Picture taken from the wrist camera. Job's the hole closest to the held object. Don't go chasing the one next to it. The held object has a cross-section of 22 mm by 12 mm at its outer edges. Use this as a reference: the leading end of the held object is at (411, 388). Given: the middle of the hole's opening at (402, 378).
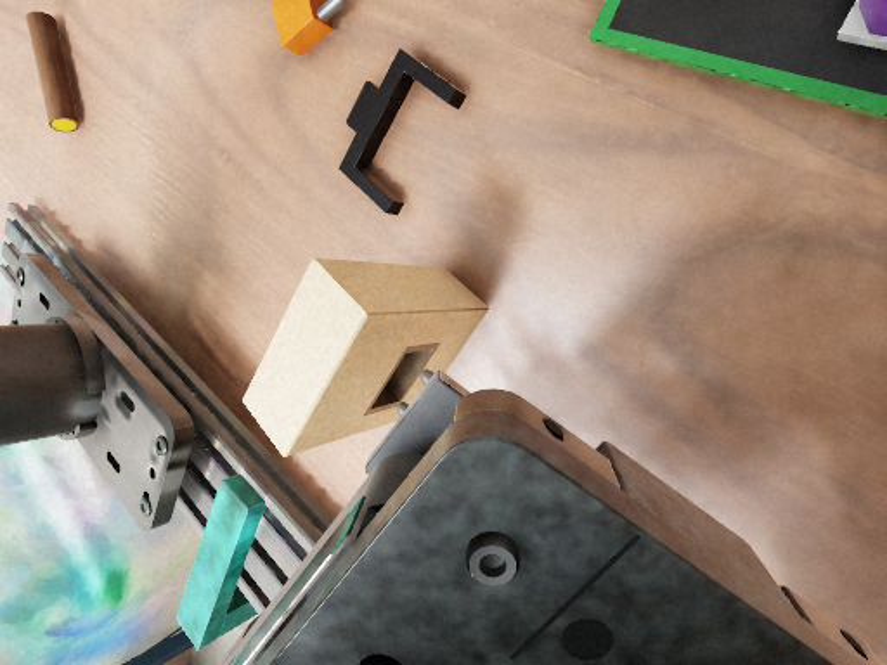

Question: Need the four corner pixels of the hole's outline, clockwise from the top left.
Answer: (406, 353), (434, 348), (399, 401), (370, 409)

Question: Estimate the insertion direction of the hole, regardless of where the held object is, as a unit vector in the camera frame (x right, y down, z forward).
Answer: [-0.66, -0.64, 0.40]

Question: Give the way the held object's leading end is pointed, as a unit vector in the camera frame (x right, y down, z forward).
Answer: [-0.65, -0.63, 0.43]

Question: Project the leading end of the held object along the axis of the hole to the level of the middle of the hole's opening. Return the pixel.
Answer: (395, 371)

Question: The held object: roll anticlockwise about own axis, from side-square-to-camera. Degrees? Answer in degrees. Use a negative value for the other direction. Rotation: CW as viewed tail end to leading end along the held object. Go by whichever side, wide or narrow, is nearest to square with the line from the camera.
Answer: 26

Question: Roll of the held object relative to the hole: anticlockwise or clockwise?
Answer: clockwise

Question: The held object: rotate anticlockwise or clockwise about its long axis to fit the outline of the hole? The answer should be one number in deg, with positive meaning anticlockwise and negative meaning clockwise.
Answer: 6

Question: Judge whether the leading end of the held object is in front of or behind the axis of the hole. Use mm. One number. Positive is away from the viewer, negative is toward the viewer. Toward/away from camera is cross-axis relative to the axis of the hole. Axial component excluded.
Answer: -9.3

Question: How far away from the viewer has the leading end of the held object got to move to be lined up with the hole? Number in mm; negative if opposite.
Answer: 9.3
